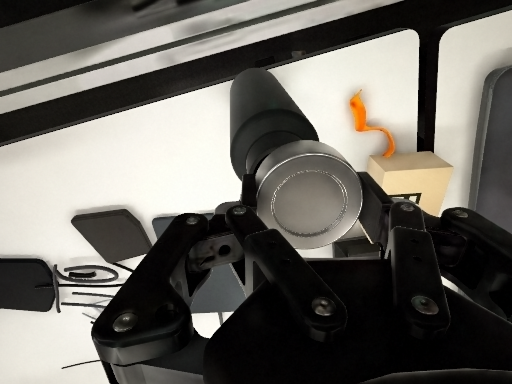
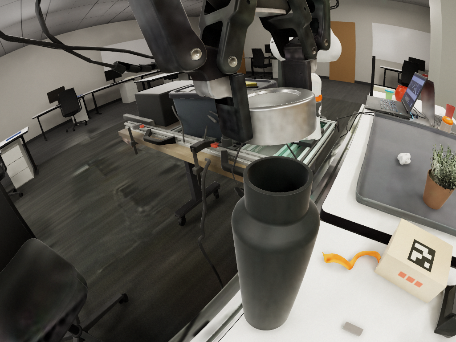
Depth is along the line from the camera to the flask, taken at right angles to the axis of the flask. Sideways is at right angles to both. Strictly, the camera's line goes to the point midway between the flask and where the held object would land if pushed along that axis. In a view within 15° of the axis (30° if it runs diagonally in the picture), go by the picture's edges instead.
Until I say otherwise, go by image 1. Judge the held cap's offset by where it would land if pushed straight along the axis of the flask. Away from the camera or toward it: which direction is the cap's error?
Toward the camera.

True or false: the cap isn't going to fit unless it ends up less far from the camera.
False

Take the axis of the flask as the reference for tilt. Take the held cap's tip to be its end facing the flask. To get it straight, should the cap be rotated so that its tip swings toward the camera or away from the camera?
Toward the camera

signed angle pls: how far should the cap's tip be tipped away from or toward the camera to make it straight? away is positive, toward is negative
-5°

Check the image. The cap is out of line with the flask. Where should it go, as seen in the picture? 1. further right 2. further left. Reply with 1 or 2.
2

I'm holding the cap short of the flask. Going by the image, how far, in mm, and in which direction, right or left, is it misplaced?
8.8 mm, right
